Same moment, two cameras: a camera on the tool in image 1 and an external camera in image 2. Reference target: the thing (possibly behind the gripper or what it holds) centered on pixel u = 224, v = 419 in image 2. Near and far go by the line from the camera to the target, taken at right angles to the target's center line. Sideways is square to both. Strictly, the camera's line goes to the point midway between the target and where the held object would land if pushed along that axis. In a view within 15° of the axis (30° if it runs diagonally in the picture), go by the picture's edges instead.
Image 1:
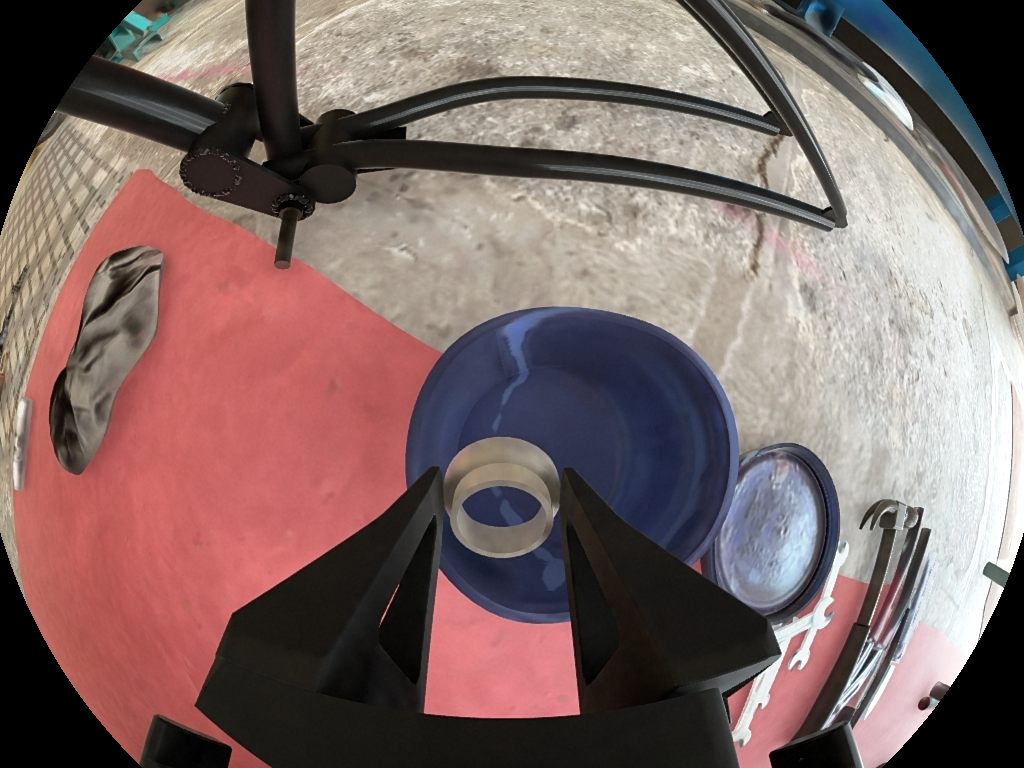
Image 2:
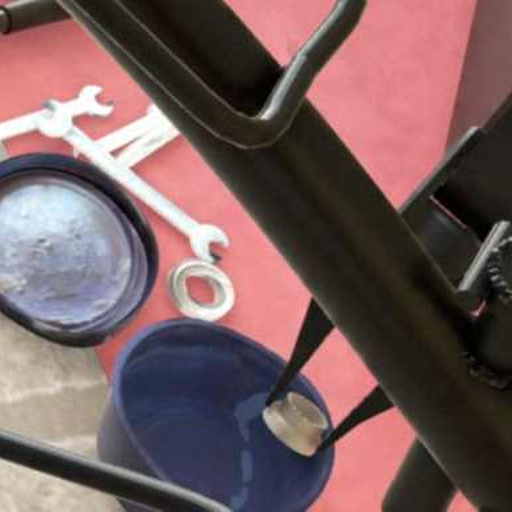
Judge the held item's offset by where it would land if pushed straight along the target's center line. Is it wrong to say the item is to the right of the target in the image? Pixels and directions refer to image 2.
No

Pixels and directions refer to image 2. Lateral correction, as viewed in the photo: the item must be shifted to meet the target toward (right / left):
Left

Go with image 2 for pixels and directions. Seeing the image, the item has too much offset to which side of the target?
The right

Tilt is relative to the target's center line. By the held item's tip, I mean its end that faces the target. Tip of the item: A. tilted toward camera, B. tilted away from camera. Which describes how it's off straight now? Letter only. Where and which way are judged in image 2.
A
